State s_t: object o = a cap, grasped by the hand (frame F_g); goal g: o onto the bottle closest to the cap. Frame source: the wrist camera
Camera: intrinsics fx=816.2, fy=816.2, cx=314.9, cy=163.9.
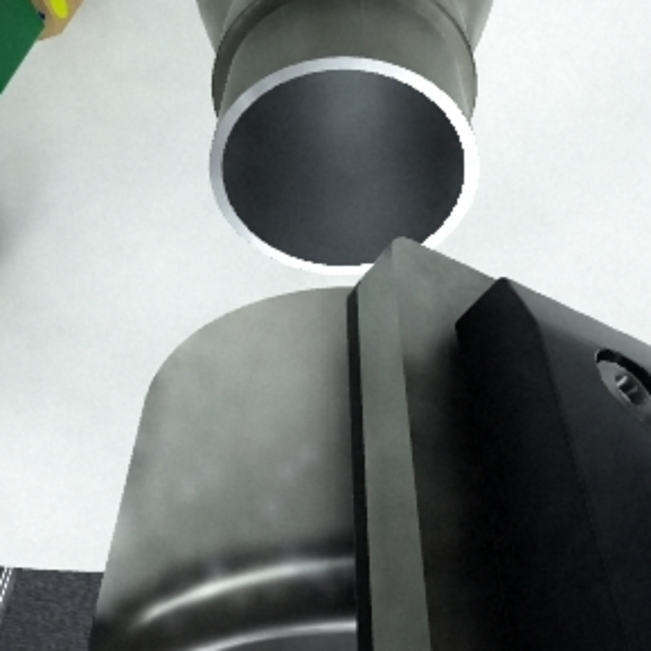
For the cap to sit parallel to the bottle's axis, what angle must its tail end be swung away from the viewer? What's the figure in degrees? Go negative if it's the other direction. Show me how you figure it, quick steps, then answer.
If it were straight, the cap would be seen about 53° from end-on
It's seen about 53° from end-on
Its tail end leans 53 - 53 = 0°
Answer: 0
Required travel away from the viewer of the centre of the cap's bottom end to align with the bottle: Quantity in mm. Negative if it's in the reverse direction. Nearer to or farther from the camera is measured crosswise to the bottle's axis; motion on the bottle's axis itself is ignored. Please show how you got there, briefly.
Leading end at (351, 423), bottle at (343, 176)
Gap along the axis ≈ 28.9 mm
Pushed straight on, it lands at (349, 228)
Its miss has a component of 51.5 px away from the viewer
Scale that way ≈ 6.42 px/mm
Offset = 51.5 / 6.42 = 8.0 mm
Answer: -8.0
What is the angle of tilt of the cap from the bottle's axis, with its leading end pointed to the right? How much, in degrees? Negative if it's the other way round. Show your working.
Leading end at (351, 423)
10 mm back along its center line: (353, 520)
If it were straight, that would be at (351, 520)
The difference has a component of 1.6 px to the right
At about 11.62 px/mm, that's 1.6 / 11.62 = 0.1 mm
Its tail end leans asin(0.1 / 10) = 1° that way, so its leading end points to the left
Answer: -1
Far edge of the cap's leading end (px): (350, 535)
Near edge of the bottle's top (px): (342, 55)
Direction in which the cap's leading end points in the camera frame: [0.02, -0.58, 0.81]
